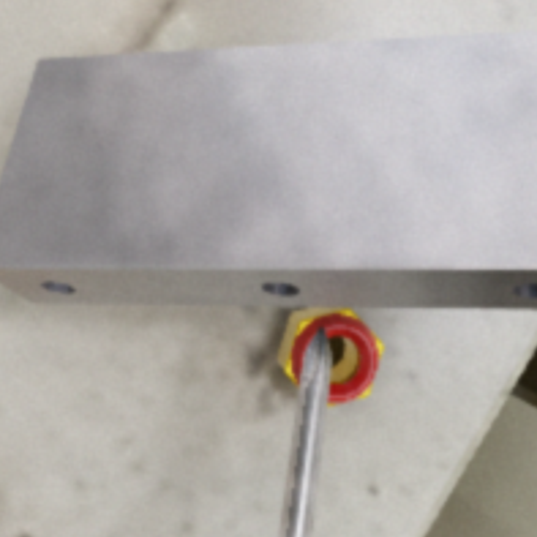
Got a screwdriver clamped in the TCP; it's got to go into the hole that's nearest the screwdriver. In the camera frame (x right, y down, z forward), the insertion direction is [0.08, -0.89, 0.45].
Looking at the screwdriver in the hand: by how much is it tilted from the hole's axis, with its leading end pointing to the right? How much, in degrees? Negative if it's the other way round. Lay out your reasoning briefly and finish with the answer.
Leading end at (321, 328)
30 mm back along its center line: (300, 494)
If it were straight, that would be at (304, 494)
The difference has a component of 3.9 px to the left
At about 5.71 px/mm, that's 3.9 / 5.71 = 0.7 mm
Its rear end leans asin(0.7 / 30) = 1° that way, so its leading end points to the right
Answer: 1
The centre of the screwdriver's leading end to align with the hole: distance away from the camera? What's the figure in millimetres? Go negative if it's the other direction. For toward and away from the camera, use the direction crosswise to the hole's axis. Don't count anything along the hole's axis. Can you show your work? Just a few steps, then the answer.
Leading end at (321, 328), hole at (280, 289)
Gap along the axis ≈ 2.7 mm
Pushed straight in, it lands at (323, 314)
Its miss has a component of 20.2 px further from the camera
Scale that way ≈ 1.69 px/mm
Offset = 20.2 / 1.69 = 12.0 mm
Answer: -12.0
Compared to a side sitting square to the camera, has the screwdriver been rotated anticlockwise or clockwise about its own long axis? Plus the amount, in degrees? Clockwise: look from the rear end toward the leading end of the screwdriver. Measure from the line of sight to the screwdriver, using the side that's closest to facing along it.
Unclear from this view: somewhere between 1 deg clockwise and 41 deg anticlockwise. A closer look or another angle would help.
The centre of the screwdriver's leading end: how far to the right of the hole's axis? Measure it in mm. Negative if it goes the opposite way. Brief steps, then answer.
Leading end at (321, 328), hole at (280, 289)
Gap along the axis ≈ 2.7 mm
Pushed straight in, it lands at (323, 314)
Its miss has a component of 45.1 px to the right
Scale that way ≈ 5.38 px/mm
Offset = 45.1 / 5.38 = 8.4 mm
Answer: 8.4
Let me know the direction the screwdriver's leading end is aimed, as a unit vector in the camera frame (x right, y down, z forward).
[0.10, -0.90, 0.43]
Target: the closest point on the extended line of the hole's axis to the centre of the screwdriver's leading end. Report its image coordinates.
(278, 303)
